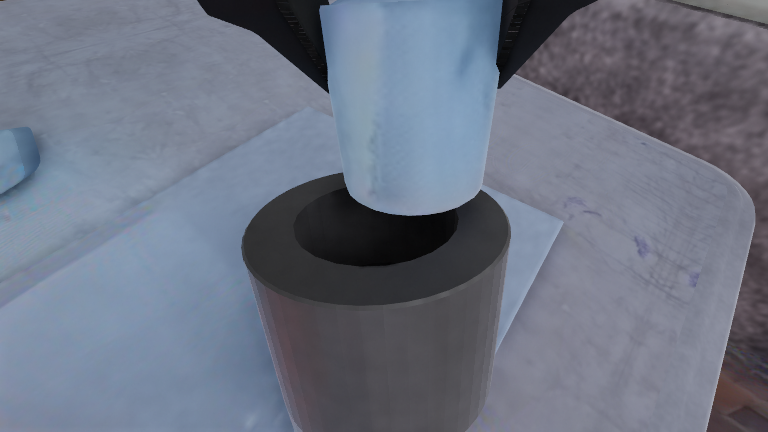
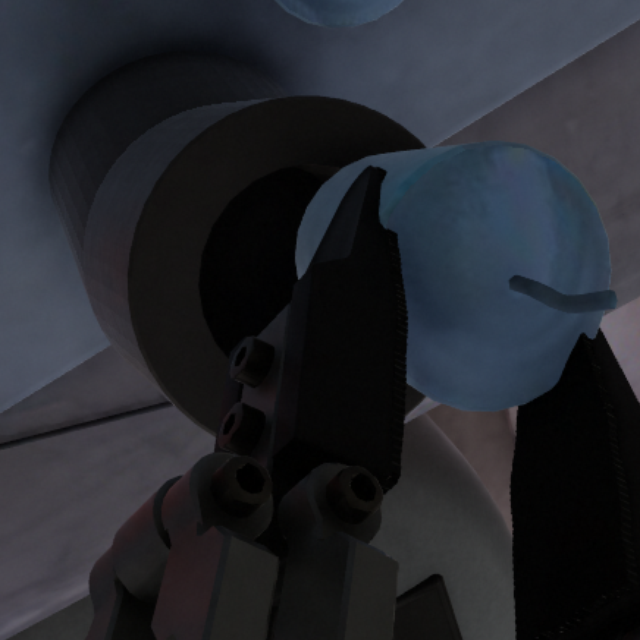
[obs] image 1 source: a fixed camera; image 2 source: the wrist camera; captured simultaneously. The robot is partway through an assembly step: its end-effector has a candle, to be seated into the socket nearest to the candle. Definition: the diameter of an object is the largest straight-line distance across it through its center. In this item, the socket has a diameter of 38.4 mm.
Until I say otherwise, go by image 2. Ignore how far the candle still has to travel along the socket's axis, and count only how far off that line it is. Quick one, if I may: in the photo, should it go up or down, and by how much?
Down, 7.6 mm

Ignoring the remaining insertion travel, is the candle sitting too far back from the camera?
Yes.

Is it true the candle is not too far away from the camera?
No

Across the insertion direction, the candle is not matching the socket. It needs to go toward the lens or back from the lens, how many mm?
Toward the lens, 10.2 mm.
